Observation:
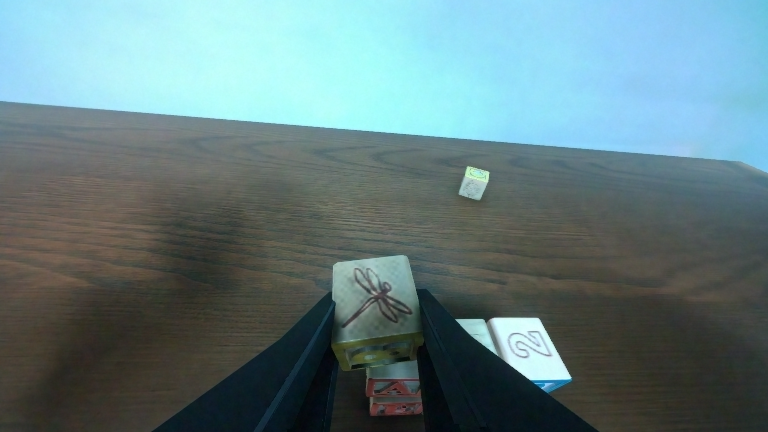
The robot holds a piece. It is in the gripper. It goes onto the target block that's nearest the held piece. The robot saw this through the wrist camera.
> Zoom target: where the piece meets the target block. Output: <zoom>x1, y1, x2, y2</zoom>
<zoom>280, 232, 480, 432</zoom>
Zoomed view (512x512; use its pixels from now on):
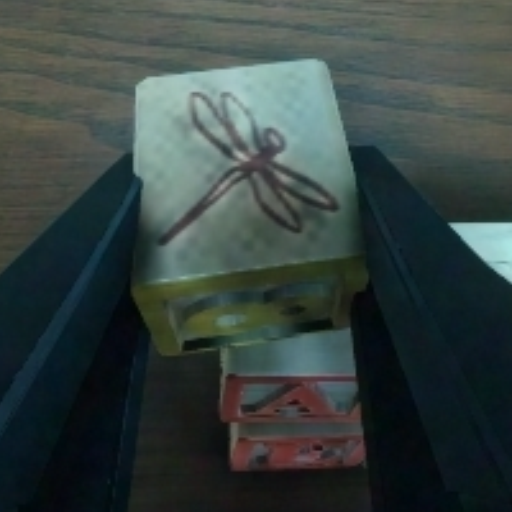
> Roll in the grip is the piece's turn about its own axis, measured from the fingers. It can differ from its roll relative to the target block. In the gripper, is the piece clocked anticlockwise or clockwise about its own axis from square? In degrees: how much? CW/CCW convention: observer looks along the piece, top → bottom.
Anticlockwise, 7 deg
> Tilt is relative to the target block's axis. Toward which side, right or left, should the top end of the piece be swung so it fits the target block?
right
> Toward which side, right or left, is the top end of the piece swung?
left
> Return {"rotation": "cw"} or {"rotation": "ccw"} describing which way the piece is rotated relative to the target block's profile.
{"rotation": "ccw"}
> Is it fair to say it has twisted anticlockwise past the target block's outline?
Yes
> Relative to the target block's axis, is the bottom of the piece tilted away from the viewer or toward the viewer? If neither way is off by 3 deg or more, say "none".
Away
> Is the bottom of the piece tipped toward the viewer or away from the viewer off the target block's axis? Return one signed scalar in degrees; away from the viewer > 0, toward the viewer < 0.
4
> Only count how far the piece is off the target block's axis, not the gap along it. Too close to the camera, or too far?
Too close.
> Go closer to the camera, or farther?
Farther.
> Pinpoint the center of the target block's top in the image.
(307, 284)
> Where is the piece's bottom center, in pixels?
(248, 243)
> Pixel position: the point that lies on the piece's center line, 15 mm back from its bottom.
(245, 204)
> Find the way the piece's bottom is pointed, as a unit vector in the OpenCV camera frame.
[0.01, 0.72, 0.69]
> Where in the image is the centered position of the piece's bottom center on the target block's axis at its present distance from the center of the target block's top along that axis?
(321, 242)
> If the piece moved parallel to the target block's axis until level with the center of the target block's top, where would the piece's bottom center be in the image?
(241, 286)
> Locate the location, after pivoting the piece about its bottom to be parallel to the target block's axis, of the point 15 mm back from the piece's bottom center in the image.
(256, 199)
